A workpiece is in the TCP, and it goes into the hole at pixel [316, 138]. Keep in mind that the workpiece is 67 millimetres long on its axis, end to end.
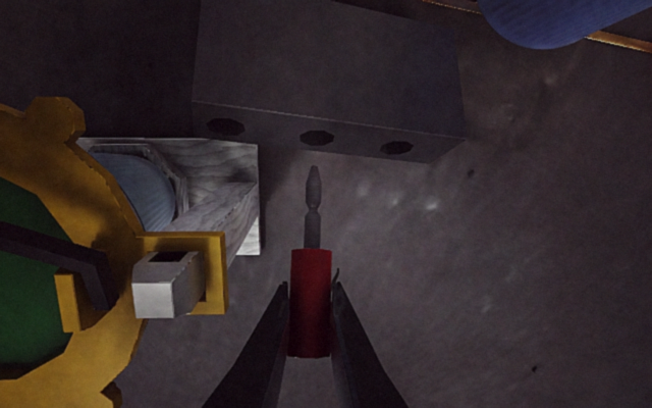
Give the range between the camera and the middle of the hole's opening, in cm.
17.2 cm

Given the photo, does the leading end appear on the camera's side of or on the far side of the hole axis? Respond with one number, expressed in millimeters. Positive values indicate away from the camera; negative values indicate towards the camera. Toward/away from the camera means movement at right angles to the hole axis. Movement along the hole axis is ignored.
-21.8

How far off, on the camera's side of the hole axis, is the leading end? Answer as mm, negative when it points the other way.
21.8

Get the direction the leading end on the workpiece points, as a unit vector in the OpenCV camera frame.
[0.02, -0.97, 0.26]

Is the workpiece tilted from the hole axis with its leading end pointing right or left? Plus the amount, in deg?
2° right

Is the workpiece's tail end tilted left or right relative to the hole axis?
left

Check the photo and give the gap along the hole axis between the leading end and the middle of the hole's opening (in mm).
22.2

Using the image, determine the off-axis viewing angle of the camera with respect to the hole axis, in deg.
64

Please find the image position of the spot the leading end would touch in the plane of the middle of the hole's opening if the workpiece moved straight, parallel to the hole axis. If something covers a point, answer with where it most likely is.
(314, 113)

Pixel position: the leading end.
(314, 166)

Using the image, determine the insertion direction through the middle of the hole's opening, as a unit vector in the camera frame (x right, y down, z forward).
[-0.01, -0.96, 0.27]
